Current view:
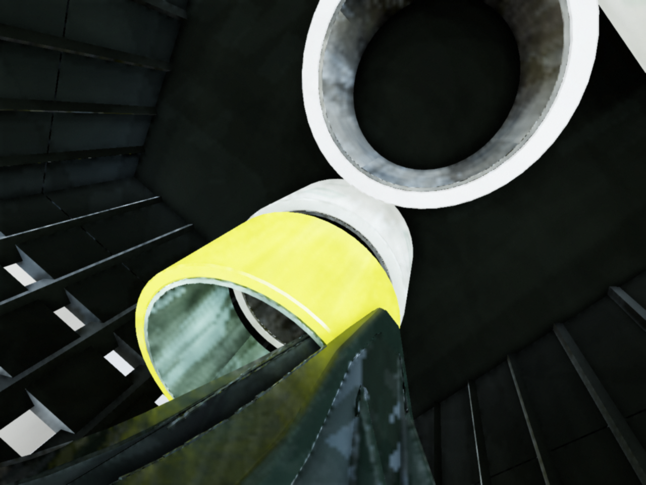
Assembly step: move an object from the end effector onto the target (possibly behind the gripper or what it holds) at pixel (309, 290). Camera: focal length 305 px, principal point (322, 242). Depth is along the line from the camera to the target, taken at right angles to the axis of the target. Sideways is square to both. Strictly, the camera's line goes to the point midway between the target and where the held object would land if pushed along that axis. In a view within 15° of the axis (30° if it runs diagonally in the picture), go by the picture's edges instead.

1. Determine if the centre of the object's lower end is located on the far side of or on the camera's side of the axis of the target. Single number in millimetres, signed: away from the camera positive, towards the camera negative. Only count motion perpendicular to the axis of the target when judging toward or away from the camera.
0.6

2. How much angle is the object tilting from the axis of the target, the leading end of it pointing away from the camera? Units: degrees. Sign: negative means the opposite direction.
-4

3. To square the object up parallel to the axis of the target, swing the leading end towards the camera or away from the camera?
away
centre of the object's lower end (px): (299, 306)
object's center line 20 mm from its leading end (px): (278, 335)
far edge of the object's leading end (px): (262, 355)
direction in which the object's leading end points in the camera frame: [0.36, -0.40, 0.85]
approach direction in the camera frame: [0.32, -0.34, 0.88]
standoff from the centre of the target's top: 12.5 mm
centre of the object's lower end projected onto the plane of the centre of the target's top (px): (309, 292)
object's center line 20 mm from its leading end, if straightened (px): (279, 333)
